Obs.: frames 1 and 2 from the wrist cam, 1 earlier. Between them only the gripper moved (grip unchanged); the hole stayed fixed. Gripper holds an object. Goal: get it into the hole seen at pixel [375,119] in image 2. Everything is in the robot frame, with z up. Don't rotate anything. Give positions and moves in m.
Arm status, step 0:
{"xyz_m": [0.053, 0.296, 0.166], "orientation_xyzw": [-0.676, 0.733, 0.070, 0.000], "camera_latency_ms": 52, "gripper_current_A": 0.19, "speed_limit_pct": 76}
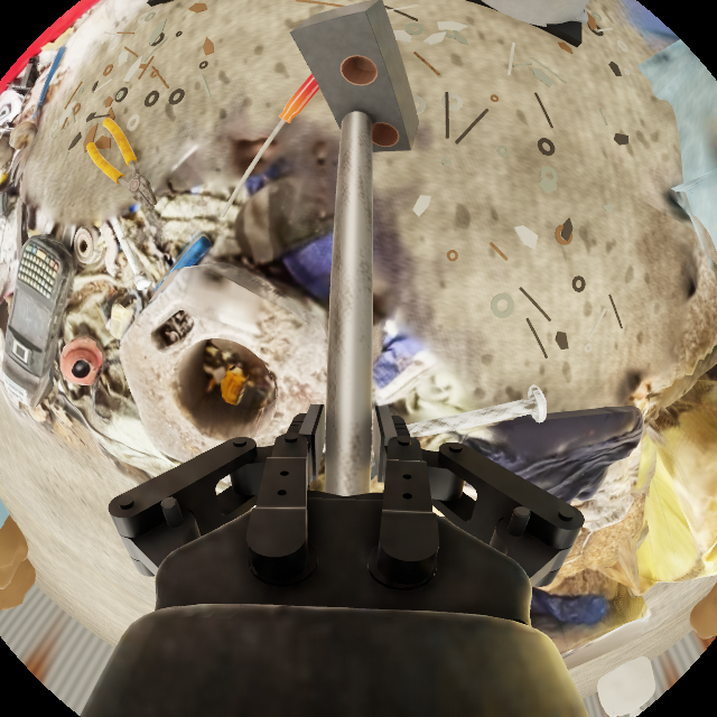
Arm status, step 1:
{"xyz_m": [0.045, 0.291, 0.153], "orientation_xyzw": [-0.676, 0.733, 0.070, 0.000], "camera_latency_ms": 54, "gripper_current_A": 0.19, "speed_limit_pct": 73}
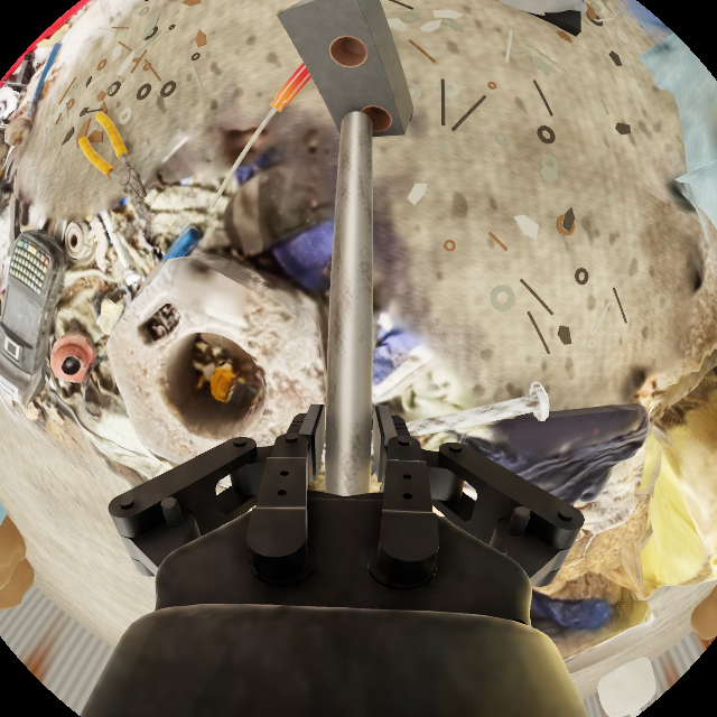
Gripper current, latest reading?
0.19 A
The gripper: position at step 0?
[0.053, 0.296, 0.166]
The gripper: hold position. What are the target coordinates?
[0.045, 0.291, 0.153]
